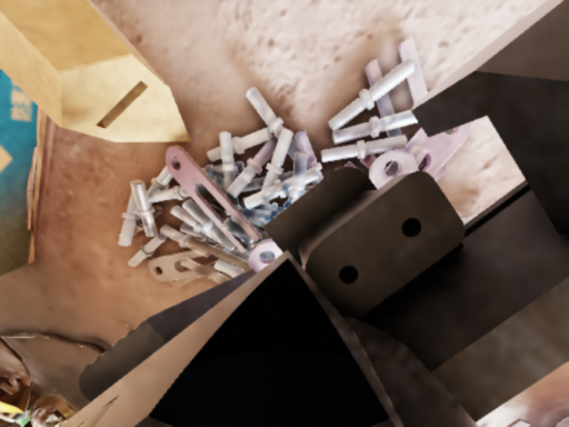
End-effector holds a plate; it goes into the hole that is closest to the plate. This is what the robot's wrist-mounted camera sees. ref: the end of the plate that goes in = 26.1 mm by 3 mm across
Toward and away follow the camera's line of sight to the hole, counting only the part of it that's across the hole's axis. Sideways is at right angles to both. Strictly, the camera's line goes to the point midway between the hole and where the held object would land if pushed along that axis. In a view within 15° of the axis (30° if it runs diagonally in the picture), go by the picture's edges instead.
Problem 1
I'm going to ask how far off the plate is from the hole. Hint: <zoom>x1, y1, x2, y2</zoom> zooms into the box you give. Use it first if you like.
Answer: <zoom>0, 30, 320, 350</zoom>
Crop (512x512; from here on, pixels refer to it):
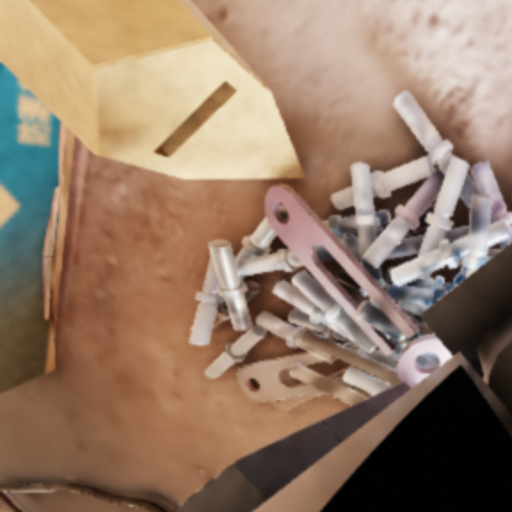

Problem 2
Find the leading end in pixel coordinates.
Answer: (409, 344)

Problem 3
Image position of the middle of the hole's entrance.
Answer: (195, 120)

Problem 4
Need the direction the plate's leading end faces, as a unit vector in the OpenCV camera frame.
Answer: [-0.61, -0.70, -0.38]

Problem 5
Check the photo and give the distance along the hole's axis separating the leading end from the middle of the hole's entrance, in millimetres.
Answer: 88.4

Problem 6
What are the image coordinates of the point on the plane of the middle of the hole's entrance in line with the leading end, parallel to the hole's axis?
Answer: (224, 145)

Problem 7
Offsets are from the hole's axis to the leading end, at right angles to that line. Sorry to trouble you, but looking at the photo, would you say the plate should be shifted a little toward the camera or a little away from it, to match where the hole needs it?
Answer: toward

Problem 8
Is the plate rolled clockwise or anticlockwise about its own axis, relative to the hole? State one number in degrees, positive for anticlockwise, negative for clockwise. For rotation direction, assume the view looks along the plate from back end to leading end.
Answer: 9

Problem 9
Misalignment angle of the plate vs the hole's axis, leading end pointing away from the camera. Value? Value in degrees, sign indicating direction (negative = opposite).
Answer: -14

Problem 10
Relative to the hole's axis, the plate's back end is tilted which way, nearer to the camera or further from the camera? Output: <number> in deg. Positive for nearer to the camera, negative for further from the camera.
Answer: -14

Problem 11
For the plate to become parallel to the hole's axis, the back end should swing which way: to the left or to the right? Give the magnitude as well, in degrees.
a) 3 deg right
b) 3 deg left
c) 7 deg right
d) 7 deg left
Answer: b

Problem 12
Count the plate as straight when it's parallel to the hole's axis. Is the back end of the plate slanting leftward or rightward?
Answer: It slants rightward.
